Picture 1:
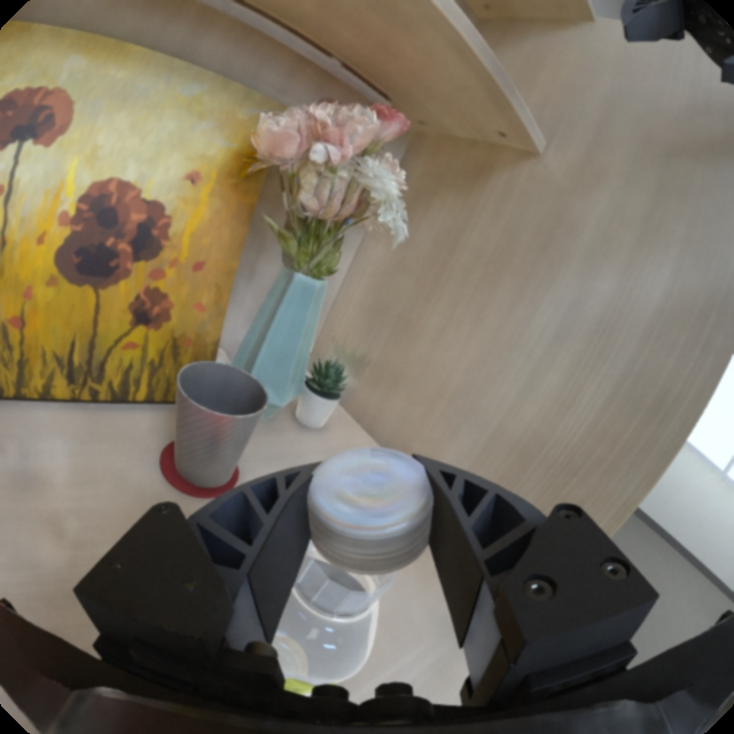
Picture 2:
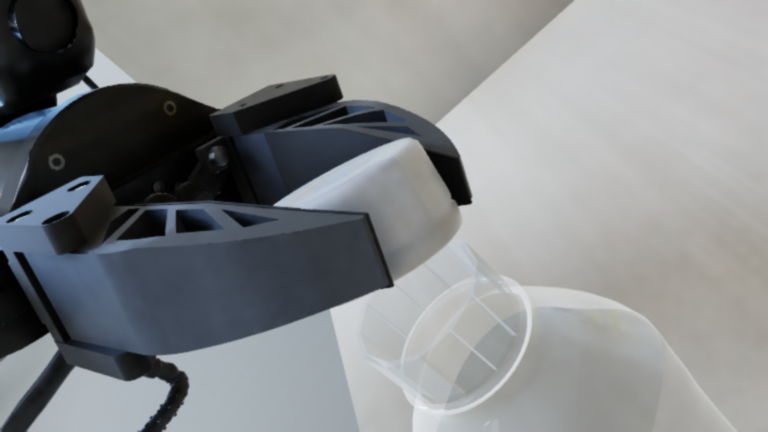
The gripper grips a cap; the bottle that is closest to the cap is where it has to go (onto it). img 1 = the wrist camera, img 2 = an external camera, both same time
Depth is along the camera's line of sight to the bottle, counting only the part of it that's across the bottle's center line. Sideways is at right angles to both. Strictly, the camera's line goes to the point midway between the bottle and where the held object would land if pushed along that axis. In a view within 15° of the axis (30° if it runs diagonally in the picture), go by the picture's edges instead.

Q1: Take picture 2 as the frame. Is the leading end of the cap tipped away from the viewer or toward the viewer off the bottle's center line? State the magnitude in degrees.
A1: toward, 15.6°
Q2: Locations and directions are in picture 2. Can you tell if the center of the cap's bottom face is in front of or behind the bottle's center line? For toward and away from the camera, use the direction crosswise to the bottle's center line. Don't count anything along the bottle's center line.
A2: in front
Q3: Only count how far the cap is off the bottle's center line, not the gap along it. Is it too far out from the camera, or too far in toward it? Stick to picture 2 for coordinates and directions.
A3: Too far in toward the camera, 1.4 mm.
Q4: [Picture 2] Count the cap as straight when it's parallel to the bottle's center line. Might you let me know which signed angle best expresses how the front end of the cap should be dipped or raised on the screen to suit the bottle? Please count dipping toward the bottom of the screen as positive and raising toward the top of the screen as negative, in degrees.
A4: -19.8°
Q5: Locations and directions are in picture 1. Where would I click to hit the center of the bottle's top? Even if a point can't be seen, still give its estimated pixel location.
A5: (354, 554)
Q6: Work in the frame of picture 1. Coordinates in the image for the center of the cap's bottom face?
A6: (370, 526)
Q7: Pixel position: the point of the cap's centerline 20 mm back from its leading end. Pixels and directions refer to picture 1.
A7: (370, 483)
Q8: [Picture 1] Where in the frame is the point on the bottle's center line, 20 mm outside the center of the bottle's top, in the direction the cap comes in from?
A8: (379, 520)
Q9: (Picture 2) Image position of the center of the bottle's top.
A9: (413, 299)
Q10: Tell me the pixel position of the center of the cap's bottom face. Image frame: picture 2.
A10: (379, 260)
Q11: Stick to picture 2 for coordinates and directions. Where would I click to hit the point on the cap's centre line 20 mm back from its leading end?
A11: (336, 180)
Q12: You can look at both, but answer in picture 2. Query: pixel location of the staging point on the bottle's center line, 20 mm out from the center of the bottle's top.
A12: (356, 248)
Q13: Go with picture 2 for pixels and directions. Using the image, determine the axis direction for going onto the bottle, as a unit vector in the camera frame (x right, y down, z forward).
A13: [0.64, 0.60, 0.48]
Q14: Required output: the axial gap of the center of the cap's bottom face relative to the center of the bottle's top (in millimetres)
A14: 14.5 mm
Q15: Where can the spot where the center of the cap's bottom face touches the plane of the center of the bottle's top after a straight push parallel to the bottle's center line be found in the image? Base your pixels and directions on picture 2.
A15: (420, 296)
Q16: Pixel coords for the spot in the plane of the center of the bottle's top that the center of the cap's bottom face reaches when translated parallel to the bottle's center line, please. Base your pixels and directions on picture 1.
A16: (353, 549)
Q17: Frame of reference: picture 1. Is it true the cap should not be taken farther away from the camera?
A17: Yes
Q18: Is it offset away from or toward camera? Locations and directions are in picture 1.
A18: Away
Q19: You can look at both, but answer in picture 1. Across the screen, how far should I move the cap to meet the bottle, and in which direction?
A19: 1.3 mm to the right
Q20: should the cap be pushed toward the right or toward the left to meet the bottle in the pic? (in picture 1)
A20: toward the right
